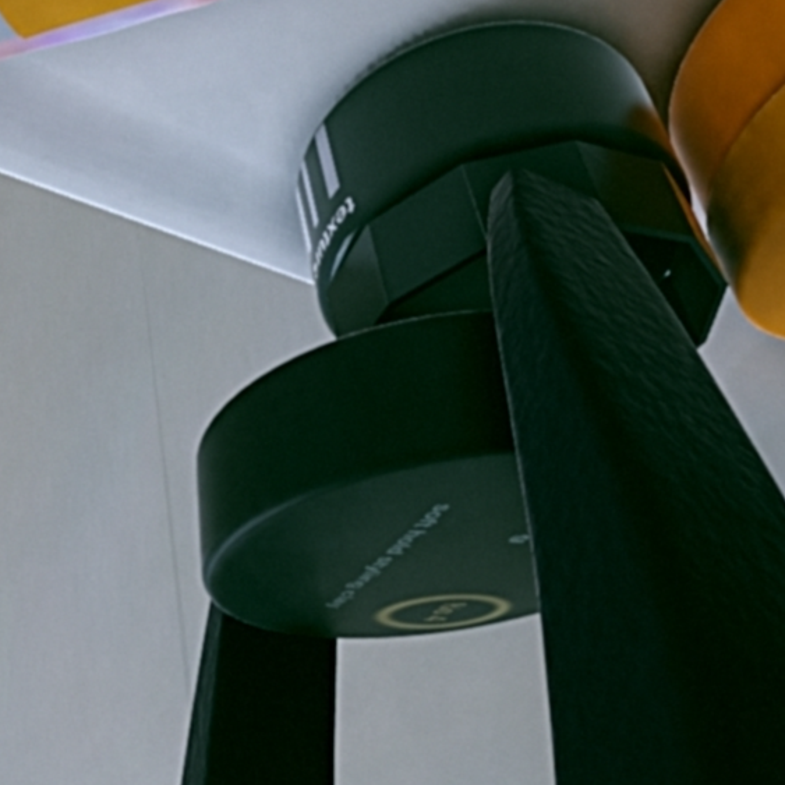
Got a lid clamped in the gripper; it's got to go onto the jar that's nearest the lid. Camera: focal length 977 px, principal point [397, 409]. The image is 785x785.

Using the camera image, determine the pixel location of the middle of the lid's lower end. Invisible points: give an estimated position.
[437, 443]

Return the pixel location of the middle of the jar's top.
[534, 355]

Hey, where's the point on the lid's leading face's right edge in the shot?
[674, 389]

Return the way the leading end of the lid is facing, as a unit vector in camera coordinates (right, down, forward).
[-0.14, -0.87, 0.48]

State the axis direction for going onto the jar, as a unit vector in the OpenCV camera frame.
[-0.21, -0.85, 0.48]

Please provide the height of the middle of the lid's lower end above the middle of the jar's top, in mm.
15.6

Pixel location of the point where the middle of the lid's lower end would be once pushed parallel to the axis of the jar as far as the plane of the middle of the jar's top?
[415, 360]

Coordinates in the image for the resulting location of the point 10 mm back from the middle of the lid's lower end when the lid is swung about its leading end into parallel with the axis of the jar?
[452, 502]

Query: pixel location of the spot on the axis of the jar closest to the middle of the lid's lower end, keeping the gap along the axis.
[561, 435]

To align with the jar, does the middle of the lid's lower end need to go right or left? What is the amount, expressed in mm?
19.0 mm right

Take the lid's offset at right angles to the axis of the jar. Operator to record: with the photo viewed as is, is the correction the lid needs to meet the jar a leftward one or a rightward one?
Rightward

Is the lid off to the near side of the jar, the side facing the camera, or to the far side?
near
